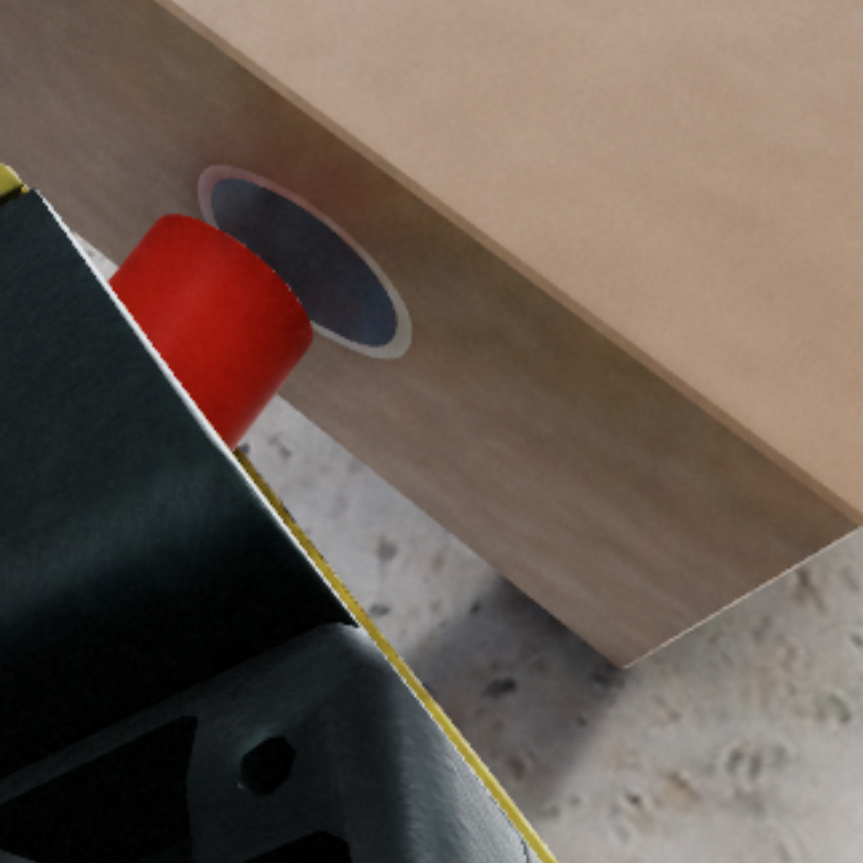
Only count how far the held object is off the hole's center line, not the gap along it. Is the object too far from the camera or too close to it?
Too far from the camera, by 2.8 mm.

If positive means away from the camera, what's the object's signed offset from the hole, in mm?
+2.8 mm

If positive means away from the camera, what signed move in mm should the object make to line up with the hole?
-2.8 mm

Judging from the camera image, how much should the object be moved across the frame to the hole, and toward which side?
3.3 mm toward the right

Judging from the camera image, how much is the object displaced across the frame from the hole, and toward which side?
3.3 mm toward the left

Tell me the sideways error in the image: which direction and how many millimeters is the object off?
Left, 3.3 mm
